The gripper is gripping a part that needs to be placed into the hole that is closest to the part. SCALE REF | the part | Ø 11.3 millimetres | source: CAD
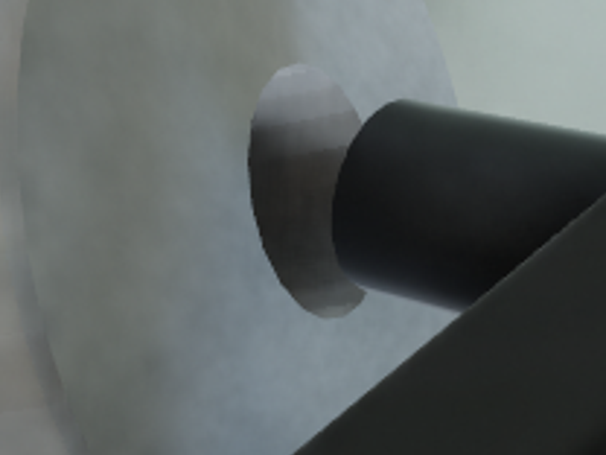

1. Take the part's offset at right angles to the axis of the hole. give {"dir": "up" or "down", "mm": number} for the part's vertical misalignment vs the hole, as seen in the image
{"dir": "down", "mm": 1.1}

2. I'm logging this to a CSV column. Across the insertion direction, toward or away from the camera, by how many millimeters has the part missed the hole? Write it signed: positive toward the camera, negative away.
4.3

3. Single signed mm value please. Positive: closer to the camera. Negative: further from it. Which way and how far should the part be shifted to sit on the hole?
-4.3

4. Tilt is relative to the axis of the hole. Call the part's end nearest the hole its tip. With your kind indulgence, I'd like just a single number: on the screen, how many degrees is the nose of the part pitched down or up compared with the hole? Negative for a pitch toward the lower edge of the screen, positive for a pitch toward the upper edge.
+19°

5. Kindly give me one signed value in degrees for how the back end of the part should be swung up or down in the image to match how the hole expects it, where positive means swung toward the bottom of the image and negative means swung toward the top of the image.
-19°

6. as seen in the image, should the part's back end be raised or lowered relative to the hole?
it should be raised.

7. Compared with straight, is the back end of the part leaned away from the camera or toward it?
Toward the camera

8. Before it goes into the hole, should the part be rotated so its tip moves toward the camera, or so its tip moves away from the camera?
It should be rotated so its tip moves toward the camera.
